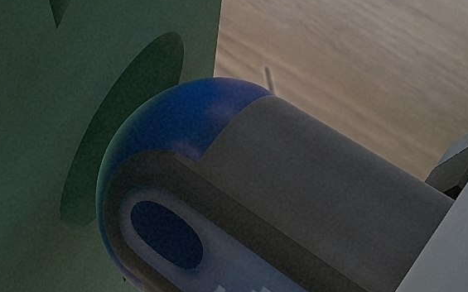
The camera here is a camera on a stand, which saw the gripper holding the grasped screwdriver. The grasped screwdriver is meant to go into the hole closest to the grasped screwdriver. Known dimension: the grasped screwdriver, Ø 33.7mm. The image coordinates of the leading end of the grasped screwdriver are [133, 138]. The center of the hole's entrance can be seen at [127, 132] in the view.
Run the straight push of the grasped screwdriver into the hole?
No. Swing the grasped screwdriver's tail end 5° toward the top of the picture and 10° to the far side, pivoting on its leading end. Move the grasped screwdriver 1.0 mm to the far side. Then guide it straight in.

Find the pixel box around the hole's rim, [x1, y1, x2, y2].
[60, 31, 183, 230]

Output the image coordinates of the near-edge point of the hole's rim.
[94, 113]

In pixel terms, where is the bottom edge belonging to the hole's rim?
[71, 231]

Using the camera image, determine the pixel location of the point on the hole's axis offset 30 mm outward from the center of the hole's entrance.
[302, 230]

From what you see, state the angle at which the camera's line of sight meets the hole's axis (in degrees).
74°

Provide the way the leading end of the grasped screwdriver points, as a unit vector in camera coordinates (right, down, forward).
[-0.75, -0.49, 0.44]

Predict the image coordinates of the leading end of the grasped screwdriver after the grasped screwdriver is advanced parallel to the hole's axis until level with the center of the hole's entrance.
[124, 133]

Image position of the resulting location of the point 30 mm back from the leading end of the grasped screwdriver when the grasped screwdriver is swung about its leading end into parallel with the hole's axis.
[311, 238]
